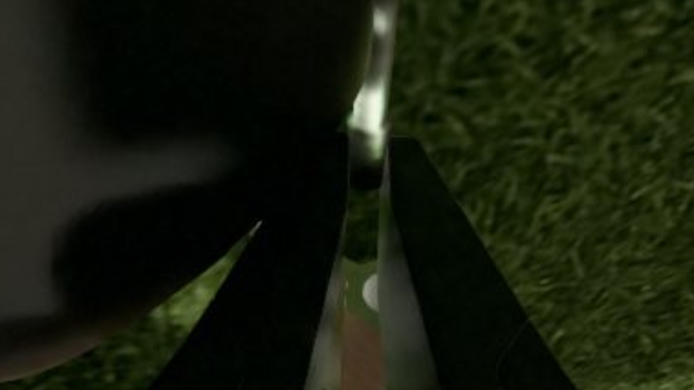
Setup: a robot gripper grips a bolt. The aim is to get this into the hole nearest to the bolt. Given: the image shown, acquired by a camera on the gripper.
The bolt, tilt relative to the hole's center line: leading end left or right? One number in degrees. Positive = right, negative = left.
-1
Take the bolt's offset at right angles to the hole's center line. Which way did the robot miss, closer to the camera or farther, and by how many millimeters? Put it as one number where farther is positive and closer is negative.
-3 mm
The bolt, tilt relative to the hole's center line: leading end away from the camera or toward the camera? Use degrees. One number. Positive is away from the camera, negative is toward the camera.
1
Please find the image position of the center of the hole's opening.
[389, 292]
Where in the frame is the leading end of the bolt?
[365, 174]
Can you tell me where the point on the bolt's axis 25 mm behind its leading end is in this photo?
[378, 26]
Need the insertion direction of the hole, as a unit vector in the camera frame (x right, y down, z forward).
[-0.03, 0.76, 0.65]
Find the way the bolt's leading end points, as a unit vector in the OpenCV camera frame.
[-0.04, 0.75, 0.67]
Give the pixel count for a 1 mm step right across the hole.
6.3
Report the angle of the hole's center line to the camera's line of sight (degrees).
37 deg
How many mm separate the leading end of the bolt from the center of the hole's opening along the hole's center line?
29 mm
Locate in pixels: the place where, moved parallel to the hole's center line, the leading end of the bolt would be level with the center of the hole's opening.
[355, 305]
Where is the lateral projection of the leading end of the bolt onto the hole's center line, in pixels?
[404, 161]
